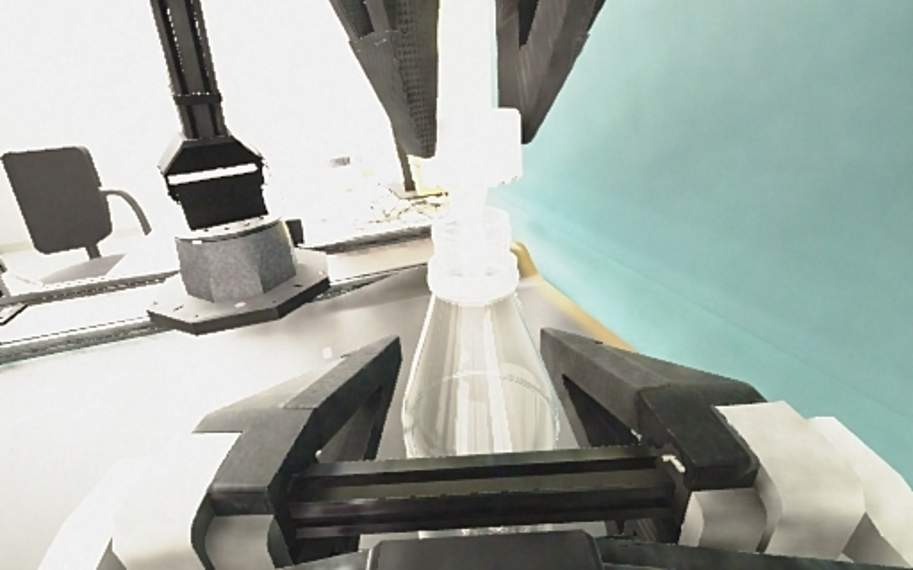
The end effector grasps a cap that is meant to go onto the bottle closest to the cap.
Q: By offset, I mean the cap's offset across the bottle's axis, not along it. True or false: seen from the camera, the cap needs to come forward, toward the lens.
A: False
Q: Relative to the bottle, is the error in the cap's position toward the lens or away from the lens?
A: Toward the lens
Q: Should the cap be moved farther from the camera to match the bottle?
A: Yes
